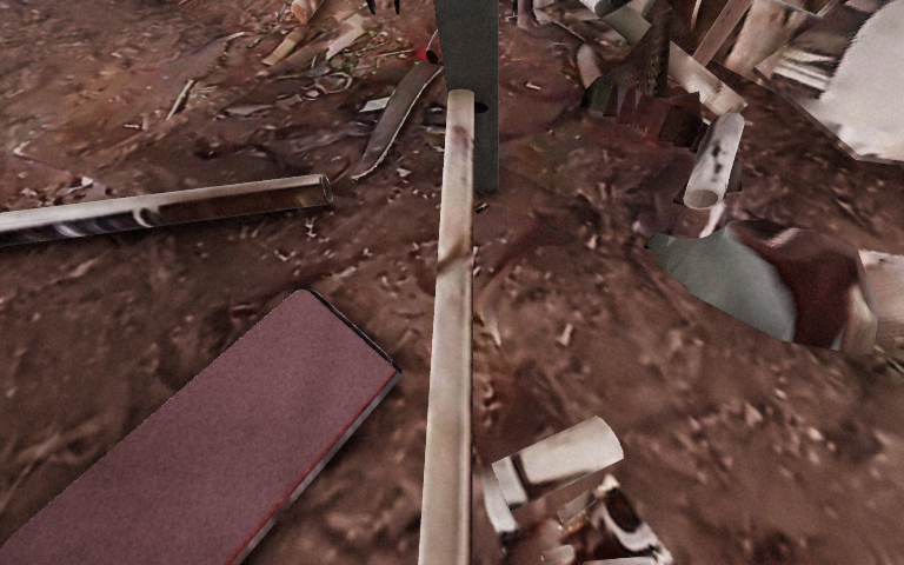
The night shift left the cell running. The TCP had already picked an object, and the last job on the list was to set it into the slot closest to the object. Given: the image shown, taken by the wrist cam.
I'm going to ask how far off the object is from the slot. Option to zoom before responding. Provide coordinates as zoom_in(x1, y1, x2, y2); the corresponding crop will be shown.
zoom_in(400, 40, 520, 160)
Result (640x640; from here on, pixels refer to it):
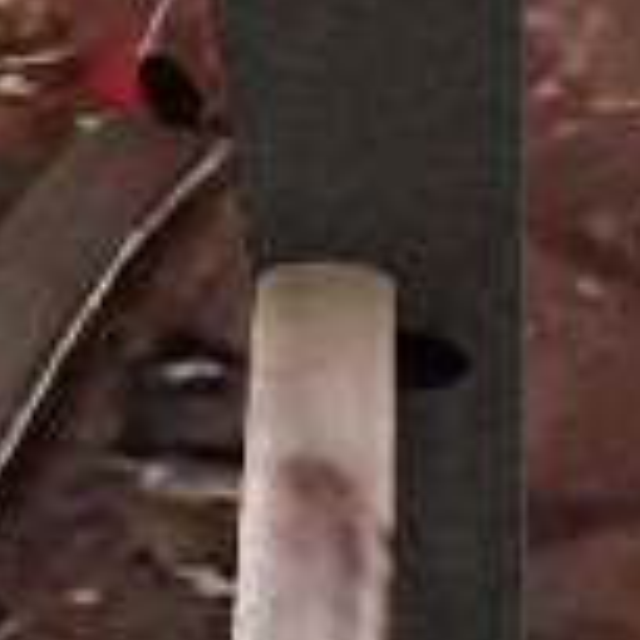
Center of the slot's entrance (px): [394, 361]
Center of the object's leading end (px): [324, 282]
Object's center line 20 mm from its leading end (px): [320, 409]
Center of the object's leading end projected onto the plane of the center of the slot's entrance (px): [324, 275]
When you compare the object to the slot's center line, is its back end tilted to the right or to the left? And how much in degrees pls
0.3° left
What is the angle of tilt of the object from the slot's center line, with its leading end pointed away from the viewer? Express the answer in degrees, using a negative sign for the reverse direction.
-0.4
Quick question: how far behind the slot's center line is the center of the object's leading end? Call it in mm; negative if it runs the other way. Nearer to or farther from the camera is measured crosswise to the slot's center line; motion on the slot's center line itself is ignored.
-9.3
